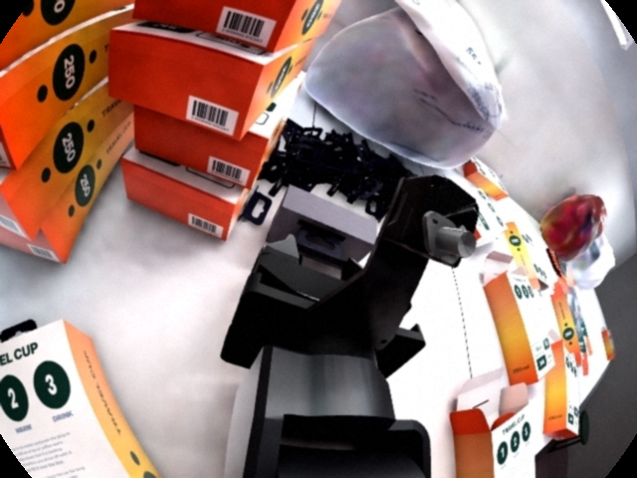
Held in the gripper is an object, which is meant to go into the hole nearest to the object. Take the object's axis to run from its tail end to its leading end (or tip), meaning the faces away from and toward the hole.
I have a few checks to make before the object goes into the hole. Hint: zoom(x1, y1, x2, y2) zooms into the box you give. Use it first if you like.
zoom(280, 180, 380, 280)
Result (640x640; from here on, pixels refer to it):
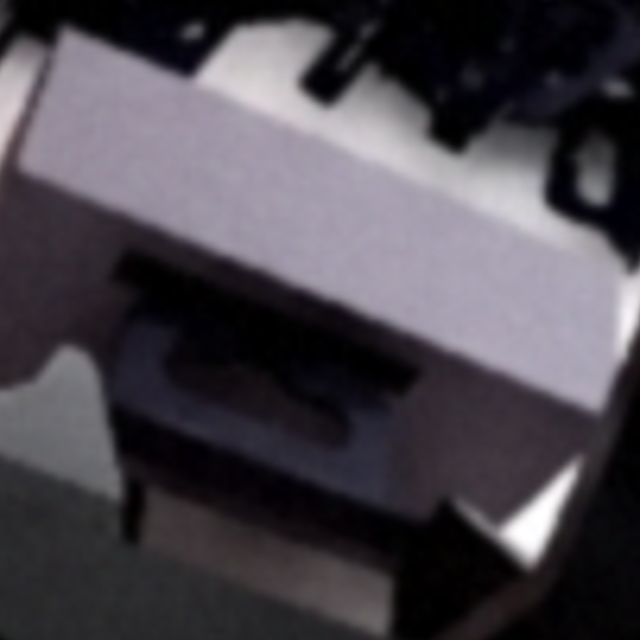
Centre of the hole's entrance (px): (268, 325)
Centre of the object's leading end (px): (265, 341)
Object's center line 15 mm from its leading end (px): (251, 423)
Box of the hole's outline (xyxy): [108, 247, 424, 397]
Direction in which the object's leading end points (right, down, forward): [0.13, -0.75, 0.64]
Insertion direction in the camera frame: [0.13, -0.76, 0.63]
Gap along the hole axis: 1.0 mm
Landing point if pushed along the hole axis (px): (266, 335)
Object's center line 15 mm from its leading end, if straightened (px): (252, 424)

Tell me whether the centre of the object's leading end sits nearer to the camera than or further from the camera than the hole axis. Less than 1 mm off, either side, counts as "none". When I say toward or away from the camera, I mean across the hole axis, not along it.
Further
